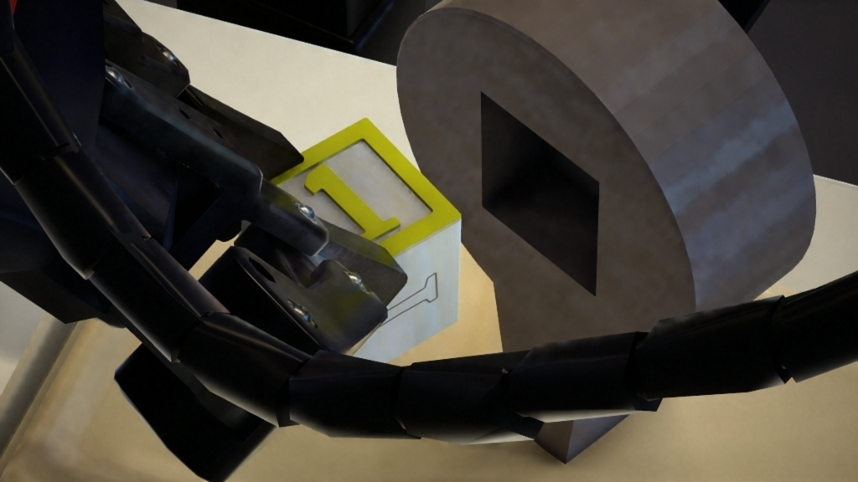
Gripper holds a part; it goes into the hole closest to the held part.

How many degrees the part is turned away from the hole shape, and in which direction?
2° clockwise
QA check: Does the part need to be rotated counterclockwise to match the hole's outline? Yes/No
Yes
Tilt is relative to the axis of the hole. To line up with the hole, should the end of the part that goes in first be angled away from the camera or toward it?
away
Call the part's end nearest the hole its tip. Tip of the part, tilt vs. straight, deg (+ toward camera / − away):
2°
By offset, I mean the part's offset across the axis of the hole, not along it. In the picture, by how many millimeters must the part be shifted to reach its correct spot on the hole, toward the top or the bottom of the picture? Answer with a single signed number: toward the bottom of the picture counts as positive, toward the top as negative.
+10.0 mm
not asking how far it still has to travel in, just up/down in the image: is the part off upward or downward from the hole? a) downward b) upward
b
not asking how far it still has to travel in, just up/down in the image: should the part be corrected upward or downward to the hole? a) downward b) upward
a
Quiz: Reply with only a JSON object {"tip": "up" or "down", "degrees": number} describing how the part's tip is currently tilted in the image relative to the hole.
{"tip": "down", "degrees": 6}
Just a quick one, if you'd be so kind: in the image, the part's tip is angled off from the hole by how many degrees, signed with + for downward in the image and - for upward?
+6°
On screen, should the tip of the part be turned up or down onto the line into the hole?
up
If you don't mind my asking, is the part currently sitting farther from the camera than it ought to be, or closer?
closer
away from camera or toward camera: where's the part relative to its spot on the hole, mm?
toward camera, 9.0 mm
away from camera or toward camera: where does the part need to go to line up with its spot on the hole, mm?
away from camera, 9.0 mm
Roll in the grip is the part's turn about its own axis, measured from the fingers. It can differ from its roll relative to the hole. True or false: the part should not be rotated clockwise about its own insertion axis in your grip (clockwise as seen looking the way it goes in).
False
